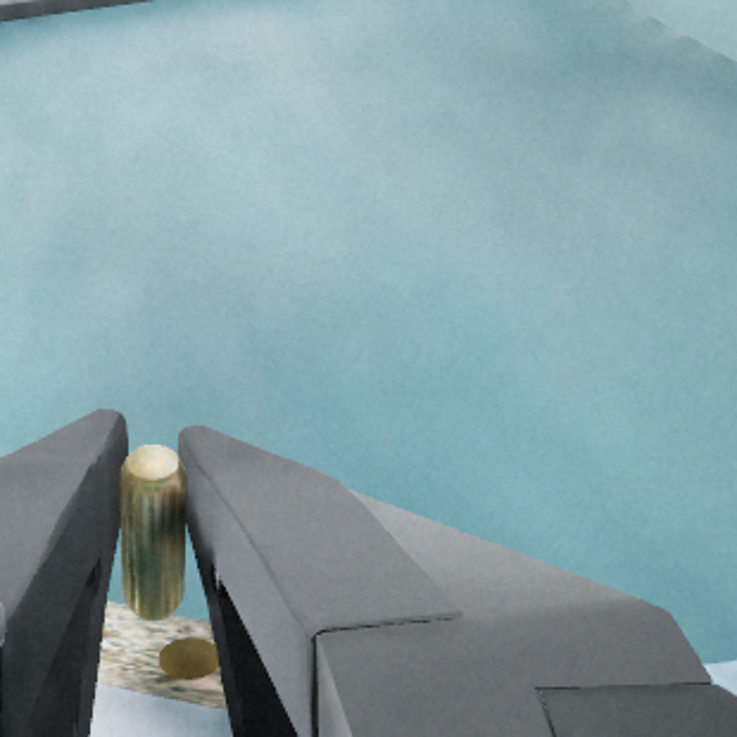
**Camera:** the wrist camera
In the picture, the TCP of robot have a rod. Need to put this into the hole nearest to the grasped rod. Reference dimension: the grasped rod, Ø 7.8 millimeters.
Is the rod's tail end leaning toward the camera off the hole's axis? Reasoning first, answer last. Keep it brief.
If it were straight, the rod would be seen about 51° from end-on
It's seen about 42° from end-on
Its tail end leans 51 - 42 = 9° toward the camera, so its lower end points away from the camera
Final answer: Yes

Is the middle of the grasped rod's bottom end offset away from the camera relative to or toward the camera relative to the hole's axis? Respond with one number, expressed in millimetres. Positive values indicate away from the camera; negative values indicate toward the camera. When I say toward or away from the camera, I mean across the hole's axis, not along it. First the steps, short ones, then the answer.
Lower end at [153, 604], hole at [189, 658]
Gap along the axis ≈ 7.1 mm
Pushed straight in, it lands at [157, 646]
Its miss has a component of 14.5 px away from the camera
Scale that way ≈ 5.11 px/mm
Offset = 14.5 / 5.11 = 2.8 mm
Final answer: 2.8

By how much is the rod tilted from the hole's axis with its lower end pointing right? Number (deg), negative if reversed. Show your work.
Lower end at [153, 604]
20 mm back along its center line: [152, 490]
If it were straight, that would be at [141, 473]
The difference has a component of 9.9 px right
At about 8.53 px/mm, that's 9.9 / 8.53 = 1.2 mm
Its tail end leans asin(1.2 / 20) = 3° that way, so its lower end points left
Final answer: -3

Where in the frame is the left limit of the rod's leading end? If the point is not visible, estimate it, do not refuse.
[125, 605]

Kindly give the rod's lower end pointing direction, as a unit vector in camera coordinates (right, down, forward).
[0.00, 0.70, 0.71]

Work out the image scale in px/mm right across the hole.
7.8

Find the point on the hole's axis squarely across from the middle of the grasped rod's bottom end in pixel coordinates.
[186, 616]
